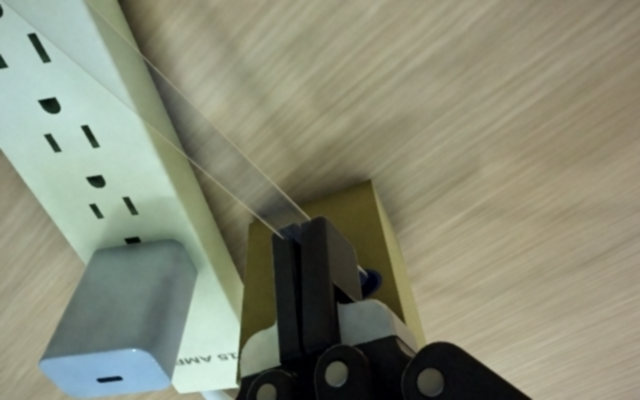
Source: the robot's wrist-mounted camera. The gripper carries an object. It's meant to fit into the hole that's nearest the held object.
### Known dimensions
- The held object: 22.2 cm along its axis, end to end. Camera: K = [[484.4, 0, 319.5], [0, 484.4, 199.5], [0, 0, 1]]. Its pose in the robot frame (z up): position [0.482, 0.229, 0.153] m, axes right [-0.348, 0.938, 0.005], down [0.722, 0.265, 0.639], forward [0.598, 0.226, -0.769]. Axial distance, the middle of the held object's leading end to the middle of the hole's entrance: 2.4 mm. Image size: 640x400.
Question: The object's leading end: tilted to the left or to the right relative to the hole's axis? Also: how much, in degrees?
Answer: 10° right
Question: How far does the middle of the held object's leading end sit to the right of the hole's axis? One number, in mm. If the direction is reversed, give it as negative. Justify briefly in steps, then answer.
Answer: Leading end at (353,280), hole at (356,285)
Gap along the axis ≈ 2.4 mm
Pushed straight in, it lands at (356,285)
Its miss has a component of 0.5 px to the left
Scale that way ≈ 3.14 px/mm
Offset = 0.5 / 3.14 = 0.2 mm
=> -0.2
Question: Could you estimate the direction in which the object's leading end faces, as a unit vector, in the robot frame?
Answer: [0.63, 0.74, -0.23]
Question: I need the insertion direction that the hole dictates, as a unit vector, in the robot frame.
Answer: [0.73, 0.69, 0.00]
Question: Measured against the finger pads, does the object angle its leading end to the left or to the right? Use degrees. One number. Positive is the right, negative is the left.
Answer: 0
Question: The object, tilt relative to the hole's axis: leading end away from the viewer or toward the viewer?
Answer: away
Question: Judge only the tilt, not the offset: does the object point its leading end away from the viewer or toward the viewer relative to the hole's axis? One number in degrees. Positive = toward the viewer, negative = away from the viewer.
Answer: -10
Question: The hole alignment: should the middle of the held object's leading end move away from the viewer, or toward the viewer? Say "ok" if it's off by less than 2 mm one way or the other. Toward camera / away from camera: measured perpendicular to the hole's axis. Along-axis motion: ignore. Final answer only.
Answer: ok
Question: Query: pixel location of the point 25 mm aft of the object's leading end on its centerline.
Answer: (315,246)
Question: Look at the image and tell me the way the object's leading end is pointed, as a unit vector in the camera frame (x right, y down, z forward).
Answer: [0.48, 0.51, 0.72]
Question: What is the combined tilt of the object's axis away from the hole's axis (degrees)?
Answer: 15
